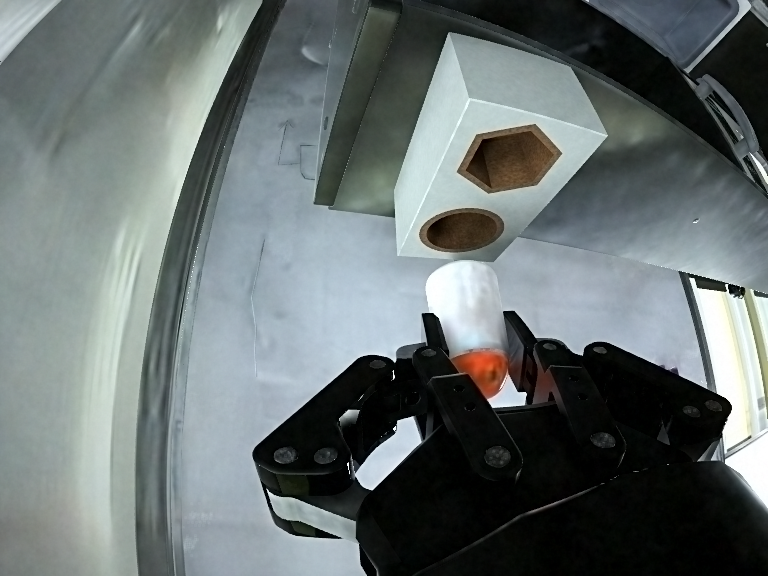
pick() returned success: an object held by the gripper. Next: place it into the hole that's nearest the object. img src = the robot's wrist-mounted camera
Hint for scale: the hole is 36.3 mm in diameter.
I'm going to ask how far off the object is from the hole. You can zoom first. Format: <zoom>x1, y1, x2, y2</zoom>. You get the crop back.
<zoom>330, 130, 650, 450</zoom>
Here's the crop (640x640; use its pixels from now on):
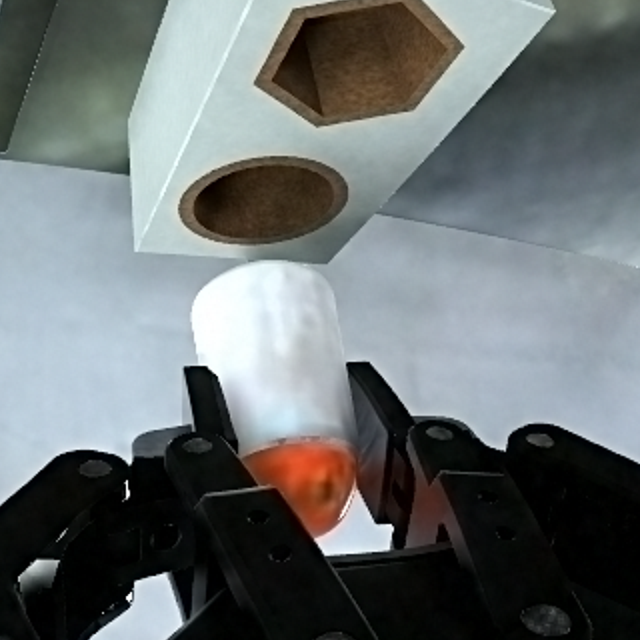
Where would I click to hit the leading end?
(261, 303)
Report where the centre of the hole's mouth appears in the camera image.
(264, 204)
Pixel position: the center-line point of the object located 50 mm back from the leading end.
(291, 491)
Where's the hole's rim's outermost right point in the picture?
(334, 195)
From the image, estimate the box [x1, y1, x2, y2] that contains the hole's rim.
[192, 165, 333, 238]
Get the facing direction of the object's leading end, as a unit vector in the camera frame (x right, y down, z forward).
[-0.01, -0.79, 0.61]
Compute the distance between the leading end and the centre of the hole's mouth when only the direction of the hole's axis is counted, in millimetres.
25.1 mm
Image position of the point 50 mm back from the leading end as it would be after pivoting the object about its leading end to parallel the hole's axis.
(281, 508)
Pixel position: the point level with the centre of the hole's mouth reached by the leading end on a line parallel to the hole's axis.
(250, 214)
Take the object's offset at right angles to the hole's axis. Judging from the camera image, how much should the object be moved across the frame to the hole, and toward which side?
3.7 mm toward the right
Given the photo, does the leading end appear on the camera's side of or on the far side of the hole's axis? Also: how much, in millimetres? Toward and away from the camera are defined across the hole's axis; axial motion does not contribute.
Far side, 3.9 mm
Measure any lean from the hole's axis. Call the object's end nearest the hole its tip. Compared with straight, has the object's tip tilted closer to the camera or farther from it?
Farther from the camera.
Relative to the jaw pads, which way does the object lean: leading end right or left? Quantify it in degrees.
0°
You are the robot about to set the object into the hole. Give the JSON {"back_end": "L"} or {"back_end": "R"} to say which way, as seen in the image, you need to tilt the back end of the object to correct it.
{"back_end": "L"}
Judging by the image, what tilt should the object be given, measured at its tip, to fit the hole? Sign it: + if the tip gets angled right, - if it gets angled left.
3°
